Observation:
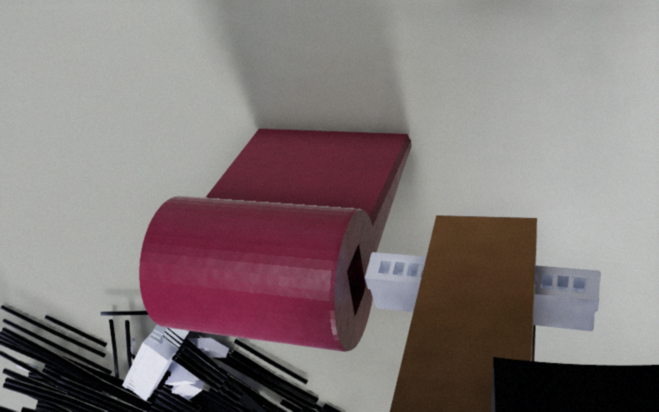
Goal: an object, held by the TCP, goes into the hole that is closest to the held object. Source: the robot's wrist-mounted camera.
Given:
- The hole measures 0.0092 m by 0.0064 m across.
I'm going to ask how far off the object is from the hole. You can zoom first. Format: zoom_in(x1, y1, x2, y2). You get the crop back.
zoom_in(280, 20, 640, 380)
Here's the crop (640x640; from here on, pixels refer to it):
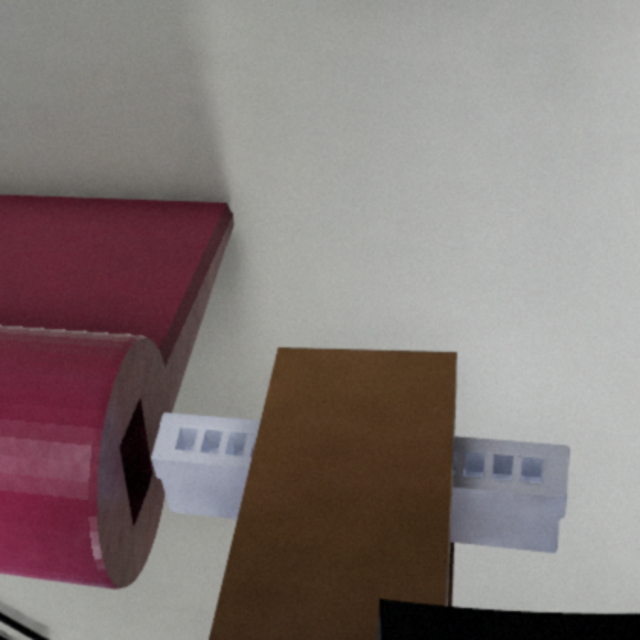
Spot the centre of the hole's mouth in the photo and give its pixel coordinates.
(137, 462)
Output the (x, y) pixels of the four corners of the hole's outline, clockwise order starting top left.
(140, 396), (153, 476), (133, 527), (119, 446)
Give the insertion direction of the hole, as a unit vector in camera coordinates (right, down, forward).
[-0.94, -0.07, 0.32]
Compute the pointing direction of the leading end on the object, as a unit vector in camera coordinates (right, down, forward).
[-0.94, -0.06, 0.33]
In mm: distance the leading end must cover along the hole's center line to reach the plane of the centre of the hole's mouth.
2.8 mm
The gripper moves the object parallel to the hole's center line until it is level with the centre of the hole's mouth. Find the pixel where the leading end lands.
(131, 459)
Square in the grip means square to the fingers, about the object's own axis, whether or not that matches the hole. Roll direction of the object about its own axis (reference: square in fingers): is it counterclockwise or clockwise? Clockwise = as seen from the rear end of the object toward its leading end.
Counterclockwise
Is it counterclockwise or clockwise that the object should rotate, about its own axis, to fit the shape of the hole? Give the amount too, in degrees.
Clockwise, 11 degrees
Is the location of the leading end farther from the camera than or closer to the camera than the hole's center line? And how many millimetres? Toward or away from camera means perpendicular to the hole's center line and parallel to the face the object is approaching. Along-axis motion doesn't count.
Closer, 1.8 mm
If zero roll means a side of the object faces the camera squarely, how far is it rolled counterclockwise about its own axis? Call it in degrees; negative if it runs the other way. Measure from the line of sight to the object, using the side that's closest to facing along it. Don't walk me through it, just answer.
-35
